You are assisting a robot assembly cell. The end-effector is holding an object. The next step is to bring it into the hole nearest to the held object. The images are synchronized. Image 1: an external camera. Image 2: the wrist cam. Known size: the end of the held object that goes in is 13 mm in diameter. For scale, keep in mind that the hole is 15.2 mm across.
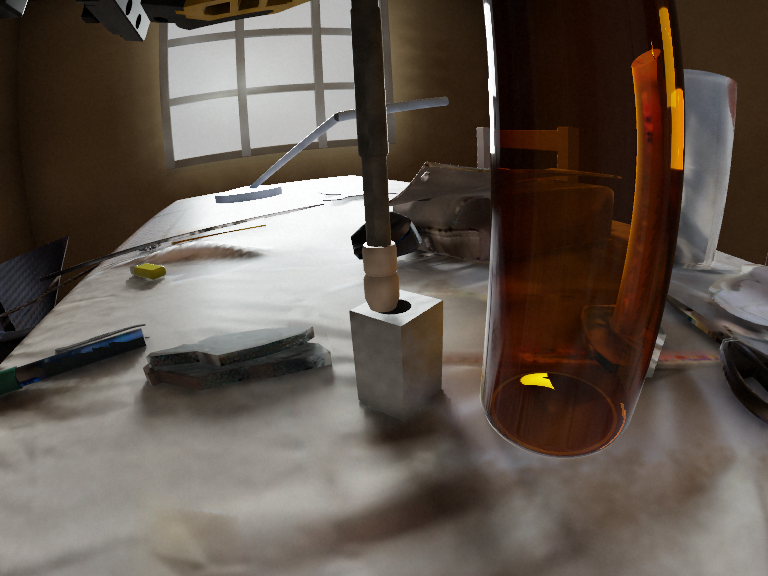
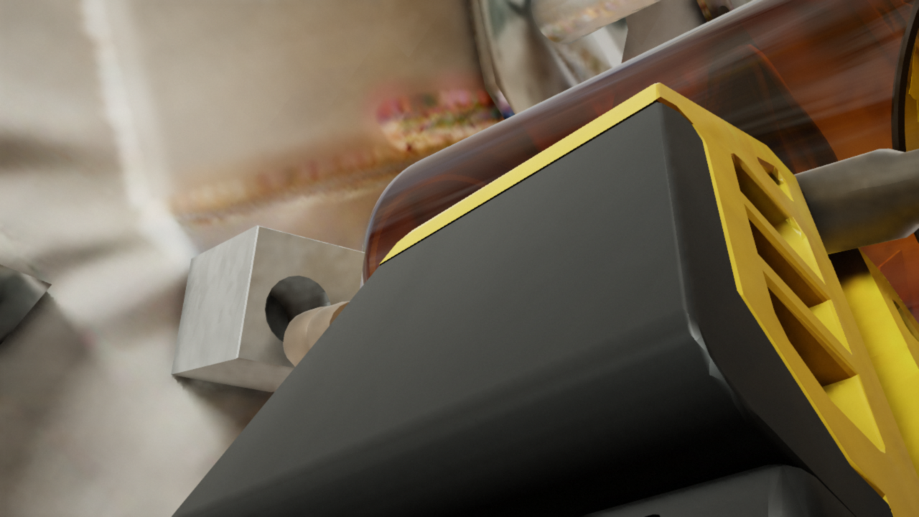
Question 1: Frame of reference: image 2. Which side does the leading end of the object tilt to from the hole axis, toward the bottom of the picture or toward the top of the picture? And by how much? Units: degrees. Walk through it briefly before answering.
Leading end at (303, 344)
50 mm back along its center line: (417, 315)
If it were straight, that would be at (419, 317)
The difference has a component of 2.1 px toward the top of the picture
At about 5.77 px/mm, that's 2.1 / 5.77 = 0.4 mm
Its tail end leans asin(0.4 / 50) = 0° that way
Answer: 0°

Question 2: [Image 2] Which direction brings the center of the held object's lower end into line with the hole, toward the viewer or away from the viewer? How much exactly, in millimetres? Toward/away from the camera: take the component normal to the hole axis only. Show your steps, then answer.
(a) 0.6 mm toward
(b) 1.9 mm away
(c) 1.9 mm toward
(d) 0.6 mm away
Image 2: leading end at (303, 344), hole at (298, 311)
Image 1: leading end at (383, 309), hole at (392, 306)
Let g be the gap along the axis, d the offset away from image 2's camera, and s the offset downward in image 2
s ≈ 7.2 mm
In image 2 it looks -1.2 mm out along the axis: 0.41 g + 0.91 d - 0.03 s = -1.2
In image 1 it looks -1.0 mm out along the axis: 0.91 g - 0.1 d - 0.39 s = -1.0
Solving: g = 1.8 mm, d = -1.9 mm
Answer: b

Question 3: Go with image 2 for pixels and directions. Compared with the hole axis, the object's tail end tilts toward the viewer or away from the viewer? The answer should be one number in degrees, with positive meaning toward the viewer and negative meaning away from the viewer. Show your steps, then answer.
Leading end at (303, 344)
50 mm back along its center line: (417, 315)
If it were straight, that would be at (419, 317)
The difference has a component of 1.3 px toward the viewer
At about 4.98 px/mm, that's 1.3 / 4.98 = 0.3 mm
Its tail end leans asin(0.3 / 50) = 0° that way
Answer: 0

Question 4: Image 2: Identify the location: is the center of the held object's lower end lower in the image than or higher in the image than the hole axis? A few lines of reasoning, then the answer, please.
Leading end at (303, 344), hole at (298, 311)
Gap along the axis ≈ 1.7 mm
Pushed straight in, it lands at (299, 345)
Its miss has a component of 33.7 px toward the bottom of the picture
Scale that way ≈ 4.69 px/mm
Offset = 33.7 / 4.69 = 7.2 mm
Answer: Lower
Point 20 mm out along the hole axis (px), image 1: (390, 258)
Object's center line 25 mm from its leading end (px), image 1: (379, 245)
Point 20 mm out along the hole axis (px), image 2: (339, 298)
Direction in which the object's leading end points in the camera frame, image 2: [-0.52, 0.17, 0.84]
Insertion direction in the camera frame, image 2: [-0.52, 0.16, 0.84]
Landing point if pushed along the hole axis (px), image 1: (383, 313)

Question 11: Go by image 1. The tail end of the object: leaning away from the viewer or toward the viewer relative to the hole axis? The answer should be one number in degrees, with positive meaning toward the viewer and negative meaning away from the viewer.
0
